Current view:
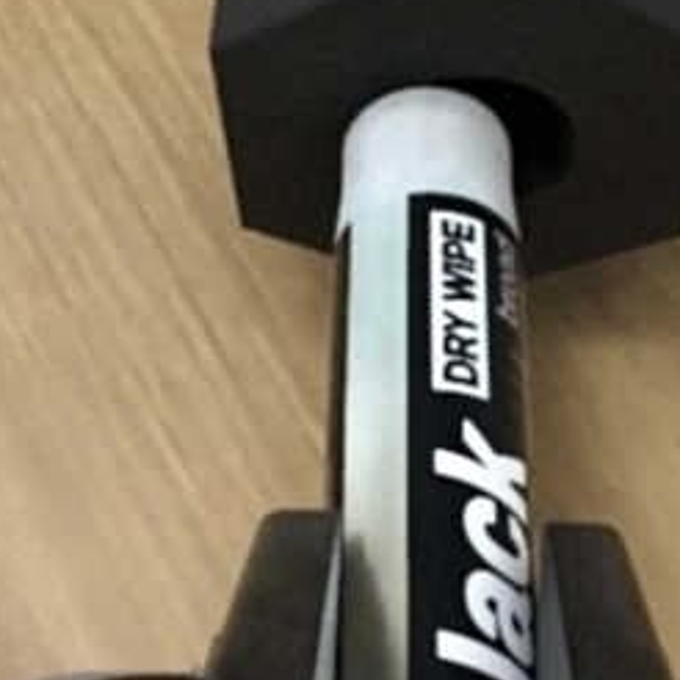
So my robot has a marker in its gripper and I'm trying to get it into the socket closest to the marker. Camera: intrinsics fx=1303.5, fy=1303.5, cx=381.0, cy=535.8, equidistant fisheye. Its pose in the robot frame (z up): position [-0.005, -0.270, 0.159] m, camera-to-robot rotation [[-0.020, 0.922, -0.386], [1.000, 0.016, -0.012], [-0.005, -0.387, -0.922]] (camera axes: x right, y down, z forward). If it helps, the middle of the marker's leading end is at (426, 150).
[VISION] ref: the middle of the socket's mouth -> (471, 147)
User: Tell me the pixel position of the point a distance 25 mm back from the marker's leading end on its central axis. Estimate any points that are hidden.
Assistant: (428, 308)
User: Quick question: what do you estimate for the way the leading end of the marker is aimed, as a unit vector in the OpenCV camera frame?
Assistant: [0.02, -0.82, 0.57]
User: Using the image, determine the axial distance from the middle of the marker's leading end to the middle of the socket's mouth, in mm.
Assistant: 2.0
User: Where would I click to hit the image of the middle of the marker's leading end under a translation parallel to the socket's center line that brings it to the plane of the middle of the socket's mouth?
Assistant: (426, 137)
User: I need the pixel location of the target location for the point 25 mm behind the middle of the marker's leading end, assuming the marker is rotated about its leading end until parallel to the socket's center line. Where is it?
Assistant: (426, 339)
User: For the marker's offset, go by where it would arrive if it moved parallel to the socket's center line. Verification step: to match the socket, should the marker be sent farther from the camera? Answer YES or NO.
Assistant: YES
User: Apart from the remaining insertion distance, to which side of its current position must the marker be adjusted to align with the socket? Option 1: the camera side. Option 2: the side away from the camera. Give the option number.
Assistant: 2
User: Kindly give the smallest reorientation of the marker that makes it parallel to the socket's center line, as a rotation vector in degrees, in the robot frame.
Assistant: [0, 12, 0]
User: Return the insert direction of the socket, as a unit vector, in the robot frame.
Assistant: [-1.00, 0.00, 0.00]
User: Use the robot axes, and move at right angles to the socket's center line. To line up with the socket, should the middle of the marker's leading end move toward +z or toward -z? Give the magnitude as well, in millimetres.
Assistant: 1.7 mm -z
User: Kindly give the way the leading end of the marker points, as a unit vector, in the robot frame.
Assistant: [-0.98, 0.00, -0.20]
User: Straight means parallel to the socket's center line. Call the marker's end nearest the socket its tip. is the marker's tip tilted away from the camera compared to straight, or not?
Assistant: yes
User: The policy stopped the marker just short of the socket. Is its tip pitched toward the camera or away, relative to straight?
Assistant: Its tip is pitched away from the camera.
